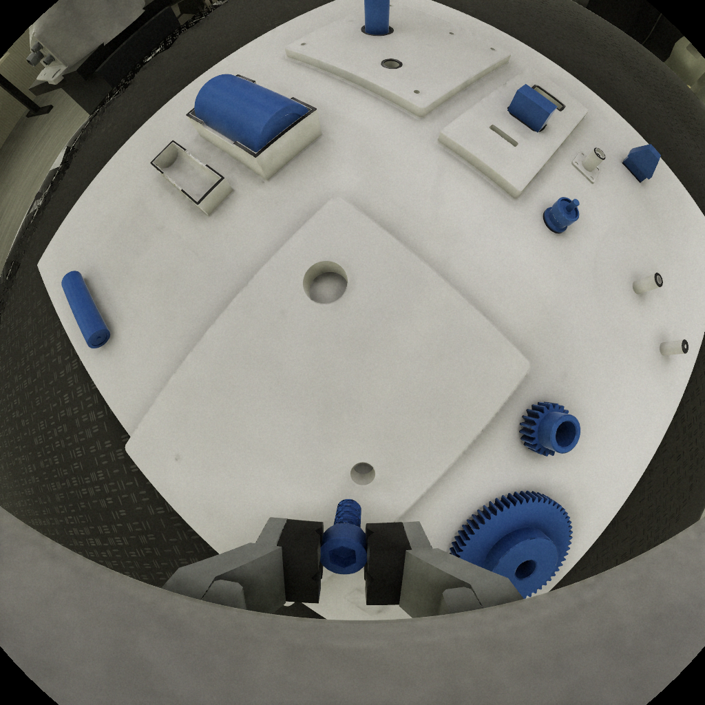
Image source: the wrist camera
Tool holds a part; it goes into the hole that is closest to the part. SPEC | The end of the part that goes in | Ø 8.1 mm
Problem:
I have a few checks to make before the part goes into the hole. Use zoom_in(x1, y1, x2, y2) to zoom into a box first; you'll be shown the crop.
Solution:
zoom_in(290, 440, 440, 590)
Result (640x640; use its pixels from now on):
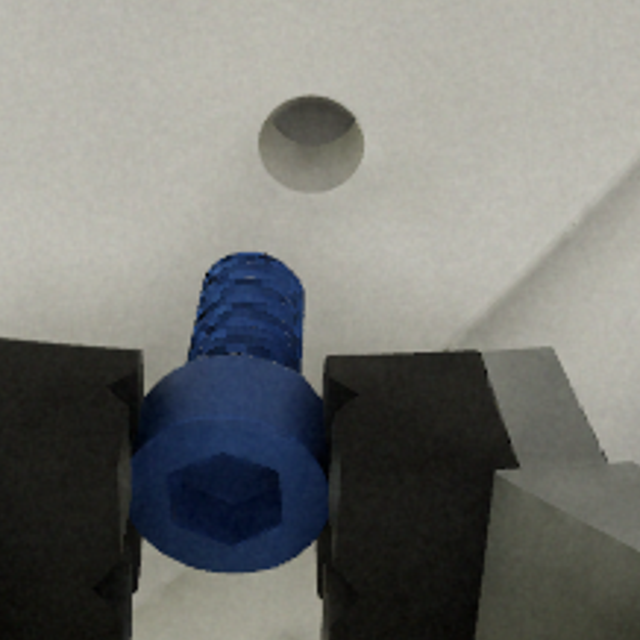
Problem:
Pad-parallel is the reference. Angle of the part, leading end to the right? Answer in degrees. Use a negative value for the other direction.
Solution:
3
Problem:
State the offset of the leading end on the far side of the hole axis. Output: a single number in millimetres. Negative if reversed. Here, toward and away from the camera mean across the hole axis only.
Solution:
8.5
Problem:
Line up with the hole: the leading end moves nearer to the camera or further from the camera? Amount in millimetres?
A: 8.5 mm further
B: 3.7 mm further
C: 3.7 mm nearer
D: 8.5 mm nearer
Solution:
D
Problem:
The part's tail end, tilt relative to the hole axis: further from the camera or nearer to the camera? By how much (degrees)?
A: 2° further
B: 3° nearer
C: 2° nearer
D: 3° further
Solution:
D
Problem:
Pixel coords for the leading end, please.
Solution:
[253, 294]
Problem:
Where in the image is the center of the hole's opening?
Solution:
[311, 145]
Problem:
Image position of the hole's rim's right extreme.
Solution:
[363, 149]
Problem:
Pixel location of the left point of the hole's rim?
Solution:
[259, 140]
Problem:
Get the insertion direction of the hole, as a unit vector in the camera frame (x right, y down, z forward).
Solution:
[0.05, 0.07, 1.00]
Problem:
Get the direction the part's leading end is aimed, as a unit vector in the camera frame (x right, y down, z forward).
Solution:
[0.05, 0.01, 1.00]
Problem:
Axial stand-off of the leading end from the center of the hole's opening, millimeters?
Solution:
14.1 mm
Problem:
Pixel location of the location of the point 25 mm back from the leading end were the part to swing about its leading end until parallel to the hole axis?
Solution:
[230, 454]
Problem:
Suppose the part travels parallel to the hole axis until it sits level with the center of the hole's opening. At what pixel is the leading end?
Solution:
[262, 230]
